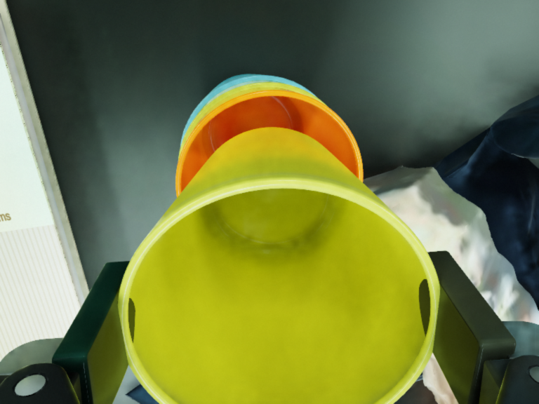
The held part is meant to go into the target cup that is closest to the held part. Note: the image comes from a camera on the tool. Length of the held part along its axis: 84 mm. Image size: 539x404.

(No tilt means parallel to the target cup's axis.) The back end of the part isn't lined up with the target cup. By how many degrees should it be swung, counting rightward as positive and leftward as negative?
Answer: +6°
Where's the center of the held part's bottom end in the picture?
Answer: (271, 193)
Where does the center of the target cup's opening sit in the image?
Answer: (271, 185)
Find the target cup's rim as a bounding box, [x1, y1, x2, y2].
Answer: [181, 96, 358, 263]
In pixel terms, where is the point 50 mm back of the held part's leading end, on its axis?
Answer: (275, 258)
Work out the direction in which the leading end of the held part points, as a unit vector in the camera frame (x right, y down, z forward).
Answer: [-0.02, -0.41, 0.91]
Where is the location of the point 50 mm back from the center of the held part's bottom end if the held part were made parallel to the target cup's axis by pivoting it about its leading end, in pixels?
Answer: (292, 254)
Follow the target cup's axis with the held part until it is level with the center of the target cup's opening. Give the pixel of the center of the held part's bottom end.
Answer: (268, 187)
